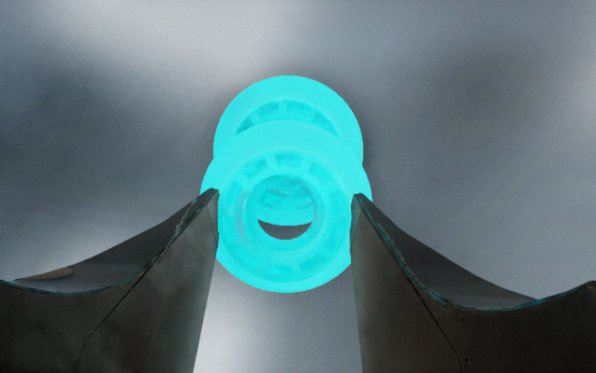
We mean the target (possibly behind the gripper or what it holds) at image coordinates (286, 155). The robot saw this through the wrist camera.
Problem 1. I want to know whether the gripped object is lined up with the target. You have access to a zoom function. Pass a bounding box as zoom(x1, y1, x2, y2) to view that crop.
zoom(140, 40, 460, 360)
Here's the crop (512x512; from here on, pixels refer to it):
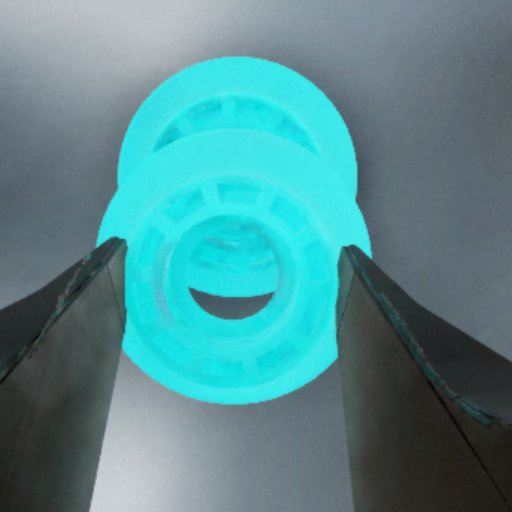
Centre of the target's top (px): (234,185)
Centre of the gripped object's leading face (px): (233,267)
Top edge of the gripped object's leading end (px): (233,128)
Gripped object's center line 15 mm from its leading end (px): (231,276)
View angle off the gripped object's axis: 7 deg
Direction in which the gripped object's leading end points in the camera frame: [0.00, -0.08, 1.00]
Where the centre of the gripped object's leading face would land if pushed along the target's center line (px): (234,264)
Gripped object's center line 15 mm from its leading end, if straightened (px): (231,279)

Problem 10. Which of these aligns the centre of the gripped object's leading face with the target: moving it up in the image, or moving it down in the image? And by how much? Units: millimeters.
18.5 mm up

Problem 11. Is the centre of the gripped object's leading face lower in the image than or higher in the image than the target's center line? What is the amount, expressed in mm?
18.5 mm lower

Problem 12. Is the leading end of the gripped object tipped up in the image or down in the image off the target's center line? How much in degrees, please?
3 deg down

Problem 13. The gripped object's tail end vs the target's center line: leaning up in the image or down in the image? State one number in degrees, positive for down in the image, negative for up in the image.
-3

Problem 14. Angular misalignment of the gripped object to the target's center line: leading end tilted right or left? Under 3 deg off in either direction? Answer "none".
none

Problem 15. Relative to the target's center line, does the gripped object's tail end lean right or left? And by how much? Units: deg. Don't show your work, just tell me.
0 deg
